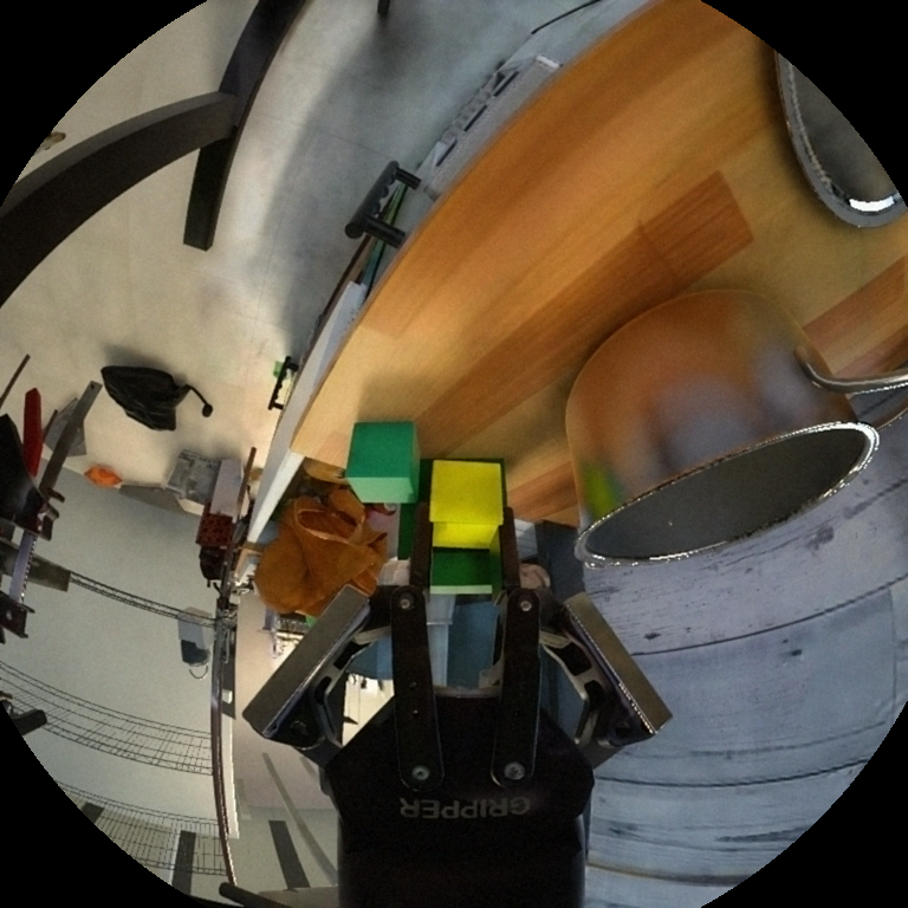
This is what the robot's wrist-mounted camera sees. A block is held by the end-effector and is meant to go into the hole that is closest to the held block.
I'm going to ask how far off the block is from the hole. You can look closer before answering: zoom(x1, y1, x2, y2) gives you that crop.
zoom(400, 460, 520, 580)
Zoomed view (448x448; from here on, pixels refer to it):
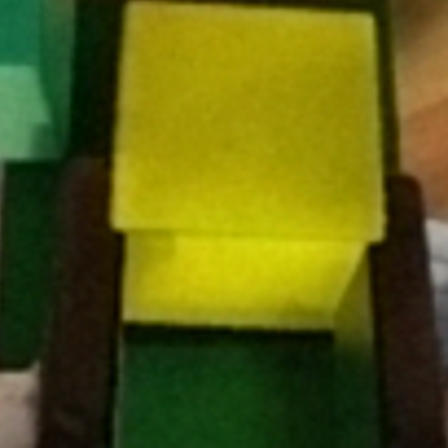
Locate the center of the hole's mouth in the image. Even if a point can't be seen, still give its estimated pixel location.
x=229, y=234
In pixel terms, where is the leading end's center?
x=226, y=221
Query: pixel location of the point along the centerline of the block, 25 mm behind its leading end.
x=246, y=131
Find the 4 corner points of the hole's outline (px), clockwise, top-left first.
x=117, y=131, x=338, y=129, x=348, y=342, x=112, y=344
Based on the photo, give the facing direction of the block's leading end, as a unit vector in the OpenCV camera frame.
[-0.07, 0.57, 0.82]
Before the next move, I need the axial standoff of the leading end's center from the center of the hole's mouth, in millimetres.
6.7 mm
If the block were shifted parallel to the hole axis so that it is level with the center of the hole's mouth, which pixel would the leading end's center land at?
x=226, y=238
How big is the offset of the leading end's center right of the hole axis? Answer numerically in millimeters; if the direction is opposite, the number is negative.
-0.3
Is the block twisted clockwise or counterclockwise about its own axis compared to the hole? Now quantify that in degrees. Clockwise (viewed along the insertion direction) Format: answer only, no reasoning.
clockwise, 2°
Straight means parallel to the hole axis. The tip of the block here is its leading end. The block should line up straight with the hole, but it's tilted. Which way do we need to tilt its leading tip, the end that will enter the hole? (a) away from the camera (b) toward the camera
a
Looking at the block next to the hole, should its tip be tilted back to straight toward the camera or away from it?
Its tip should be tilted back away from the camera.
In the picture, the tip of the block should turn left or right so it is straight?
right
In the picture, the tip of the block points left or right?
left
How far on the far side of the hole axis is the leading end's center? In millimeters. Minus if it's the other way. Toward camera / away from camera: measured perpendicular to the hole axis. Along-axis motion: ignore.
-0.6
